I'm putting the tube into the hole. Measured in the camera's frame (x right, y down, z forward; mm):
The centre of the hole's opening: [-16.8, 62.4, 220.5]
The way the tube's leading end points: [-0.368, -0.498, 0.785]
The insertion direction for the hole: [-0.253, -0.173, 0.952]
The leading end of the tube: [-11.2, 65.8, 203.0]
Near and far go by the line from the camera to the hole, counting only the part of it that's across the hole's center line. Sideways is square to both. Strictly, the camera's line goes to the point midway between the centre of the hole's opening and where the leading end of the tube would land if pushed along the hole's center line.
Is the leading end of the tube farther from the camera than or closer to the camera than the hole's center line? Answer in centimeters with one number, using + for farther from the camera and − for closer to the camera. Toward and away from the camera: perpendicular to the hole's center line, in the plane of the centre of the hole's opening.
0.1

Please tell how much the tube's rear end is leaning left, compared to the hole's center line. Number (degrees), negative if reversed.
-1

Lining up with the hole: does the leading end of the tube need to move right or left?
left

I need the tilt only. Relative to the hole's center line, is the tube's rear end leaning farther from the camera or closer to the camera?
farther
